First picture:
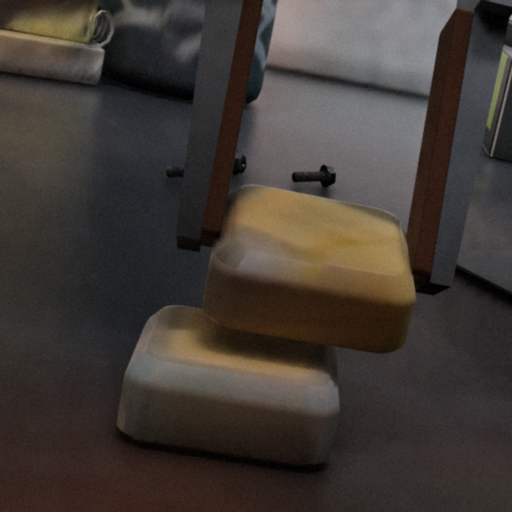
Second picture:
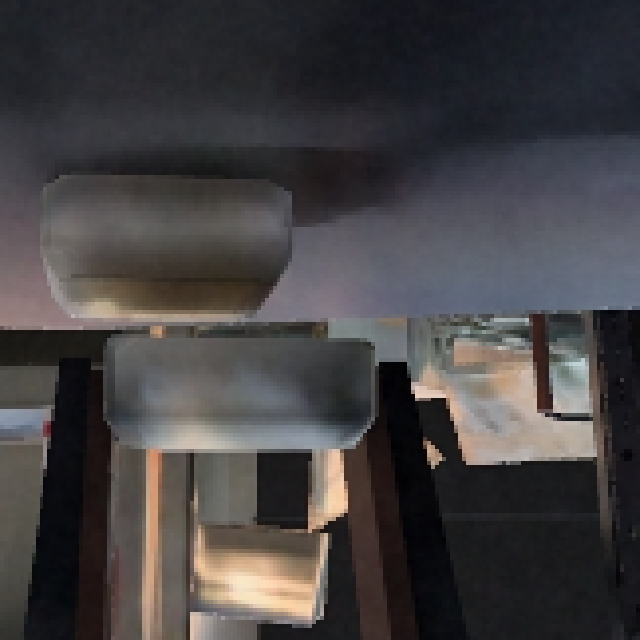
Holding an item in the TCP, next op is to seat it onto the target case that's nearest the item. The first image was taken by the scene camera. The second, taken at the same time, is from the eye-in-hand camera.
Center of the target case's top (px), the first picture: [242, 341]
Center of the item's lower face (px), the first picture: [305, 297]
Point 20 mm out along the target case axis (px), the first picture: [264, 226]
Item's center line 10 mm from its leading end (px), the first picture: [316, 244]
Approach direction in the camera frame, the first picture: [-0.23, 0.93, 0.28]
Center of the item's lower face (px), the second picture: [233, 339]
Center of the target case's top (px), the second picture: [163, 302]
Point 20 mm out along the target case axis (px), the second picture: [161, 444]
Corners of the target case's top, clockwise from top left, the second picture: [51, 275], [283, 280], [252, 324], [62, 321]
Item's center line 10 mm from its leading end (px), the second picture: [232, 414]
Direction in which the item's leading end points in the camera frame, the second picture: [0.01, -1.00, 0.09]
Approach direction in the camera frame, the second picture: [-0.01, -0.97, 0.25]
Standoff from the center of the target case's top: 6.8 mm
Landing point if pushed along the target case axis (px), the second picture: [233, 289]
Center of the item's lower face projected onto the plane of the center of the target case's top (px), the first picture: [297, 333]
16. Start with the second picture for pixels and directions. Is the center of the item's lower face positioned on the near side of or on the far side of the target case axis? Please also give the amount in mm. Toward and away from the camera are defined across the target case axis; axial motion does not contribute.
Near side, 8.5 mm
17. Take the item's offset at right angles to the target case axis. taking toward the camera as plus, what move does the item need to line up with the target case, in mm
-8.5 mm
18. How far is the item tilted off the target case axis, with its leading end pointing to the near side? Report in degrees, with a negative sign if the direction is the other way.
9.2
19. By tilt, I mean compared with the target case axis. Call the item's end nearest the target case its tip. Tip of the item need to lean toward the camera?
No
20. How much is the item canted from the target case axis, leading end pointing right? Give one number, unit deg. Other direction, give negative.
0.8
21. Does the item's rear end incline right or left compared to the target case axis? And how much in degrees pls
Left, 0.8°
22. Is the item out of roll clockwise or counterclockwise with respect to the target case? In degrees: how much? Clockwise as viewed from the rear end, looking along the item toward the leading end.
Counterclockwise, 1.4°
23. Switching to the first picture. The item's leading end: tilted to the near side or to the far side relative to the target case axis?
Far side
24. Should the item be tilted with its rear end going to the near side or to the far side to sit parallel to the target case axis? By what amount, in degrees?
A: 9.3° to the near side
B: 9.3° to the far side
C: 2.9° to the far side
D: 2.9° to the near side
B
